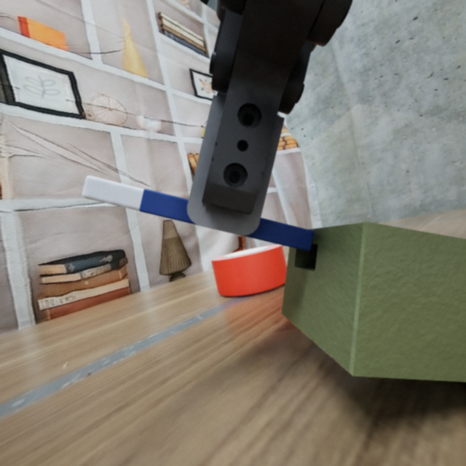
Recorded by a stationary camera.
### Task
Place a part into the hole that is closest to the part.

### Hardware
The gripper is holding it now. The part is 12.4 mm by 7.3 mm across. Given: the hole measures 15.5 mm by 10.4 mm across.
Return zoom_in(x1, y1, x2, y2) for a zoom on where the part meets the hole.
zoom_in(250, 190, 350, 290)
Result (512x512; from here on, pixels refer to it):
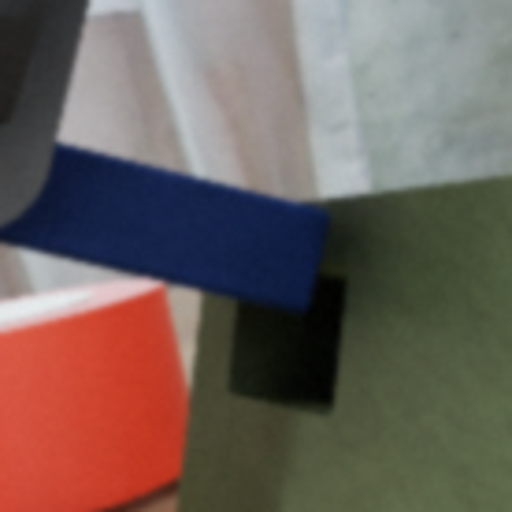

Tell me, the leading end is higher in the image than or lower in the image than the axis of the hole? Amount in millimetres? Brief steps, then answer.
Leading end at [280, 257], hole at [282, 332]
Gap along the axis ≈ 0.8 mm
Pushed straight in, it lands at [290, 259]
Its miss has a component of 73.3 px toward the top of the picture
Scale that way ≈ 13.73 px/mm
Offset = 73.3 / 13.73 = 5.3 mm
Answer: higher, 5.3 mm

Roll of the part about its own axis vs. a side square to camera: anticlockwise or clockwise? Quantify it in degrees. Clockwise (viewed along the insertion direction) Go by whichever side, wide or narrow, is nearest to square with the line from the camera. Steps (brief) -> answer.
Across its leading end, its midline runs from [268, 306] to [291, 209]
Square to the camera, that would run from [267, 306] to [292, 209]
So it's rolled about 2° anticlockwise
Answer: anticlockwise, 2 deg

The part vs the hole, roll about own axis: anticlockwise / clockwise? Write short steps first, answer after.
Across its leading end, its midline runs from [268, 306] to [291, 209]
Matched to the hole, that would run from [270, 306] to [289, 209]
So it's rolled about 5° clockwise
Answer: clockwise
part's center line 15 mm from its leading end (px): [87, 210]
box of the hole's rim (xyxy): [227, 260, 349, 418]
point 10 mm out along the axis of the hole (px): [153, 313]
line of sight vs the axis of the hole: 62 deg
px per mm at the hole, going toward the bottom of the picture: 13.8
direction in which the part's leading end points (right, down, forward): [0.96, 0.23, 0.13]
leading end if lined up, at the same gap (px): [271, 330]
